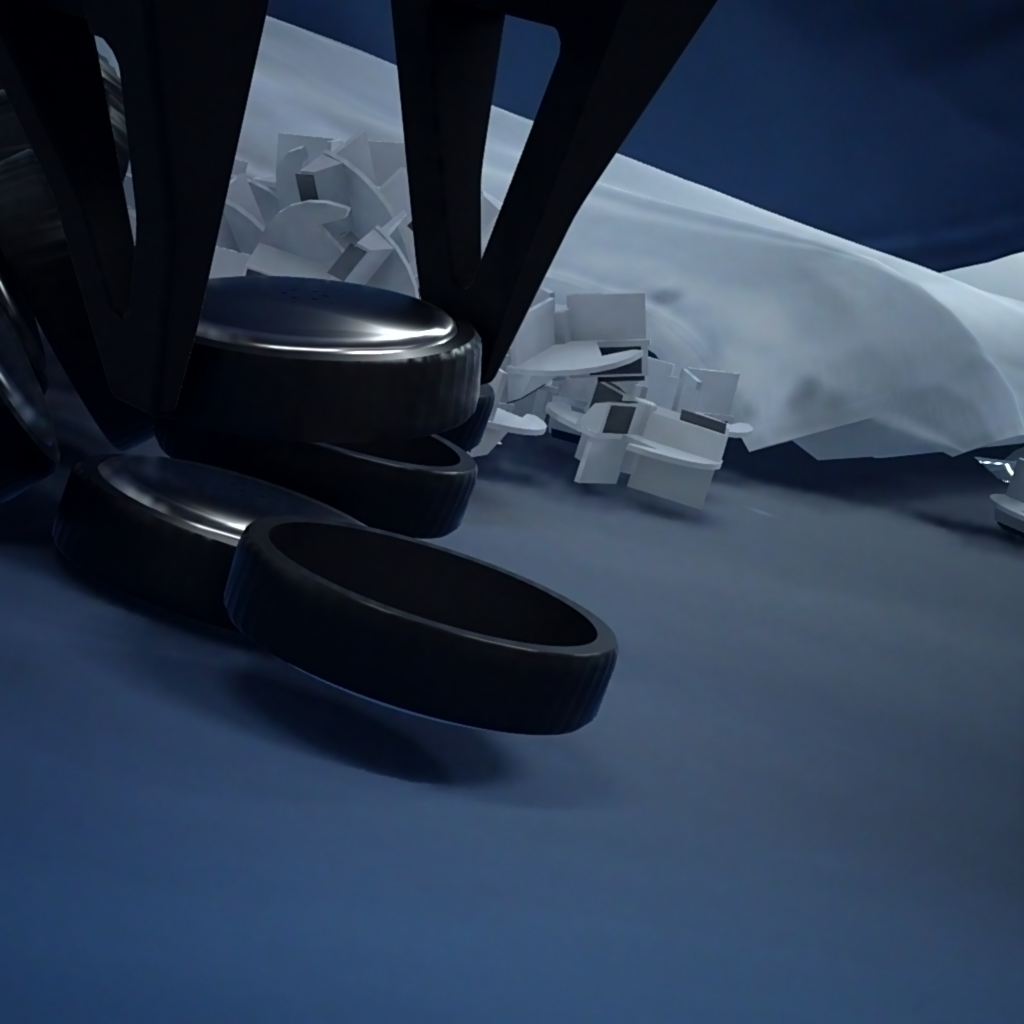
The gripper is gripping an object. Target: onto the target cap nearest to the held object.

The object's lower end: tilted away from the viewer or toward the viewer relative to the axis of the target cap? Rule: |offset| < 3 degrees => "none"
away
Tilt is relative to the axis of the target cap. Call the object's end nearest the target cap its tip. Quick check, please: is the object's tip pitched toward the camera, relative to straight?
No
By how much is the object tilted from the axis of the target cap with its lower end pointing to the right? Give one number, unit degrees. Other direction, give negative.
13
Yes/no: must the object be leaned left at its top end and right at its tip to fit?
no
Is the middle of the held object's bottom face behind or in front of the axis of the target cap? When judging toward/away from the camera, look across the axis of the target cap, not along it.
in front
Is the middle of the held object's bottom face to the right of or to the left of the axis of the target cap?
right
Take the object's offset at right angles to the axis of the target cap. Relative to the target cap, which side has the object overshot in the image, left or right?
Right
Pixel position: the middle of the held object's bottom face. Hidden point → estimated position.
[296, 395]
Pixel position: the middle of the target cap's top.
[252, 489]
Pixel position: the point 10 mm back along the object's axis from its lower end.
[301, 333]
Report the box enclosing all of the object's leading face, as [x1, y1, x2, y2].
[115, 350, 476, 444]
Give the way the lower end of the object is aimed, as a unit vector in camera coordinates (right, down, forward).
[-0.09, 0.96, 0.28]
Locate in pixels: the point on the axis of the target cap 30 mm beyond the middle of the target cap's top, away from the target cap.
[307, 312]
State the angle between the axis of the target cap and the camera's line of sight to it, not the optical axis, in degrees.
79 degrees
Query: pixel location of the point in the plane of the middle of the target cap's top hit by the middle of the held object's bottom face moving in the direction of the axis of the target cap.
[265, 496]
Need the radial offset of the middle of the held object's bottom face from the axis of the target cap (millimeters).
3.2 mm
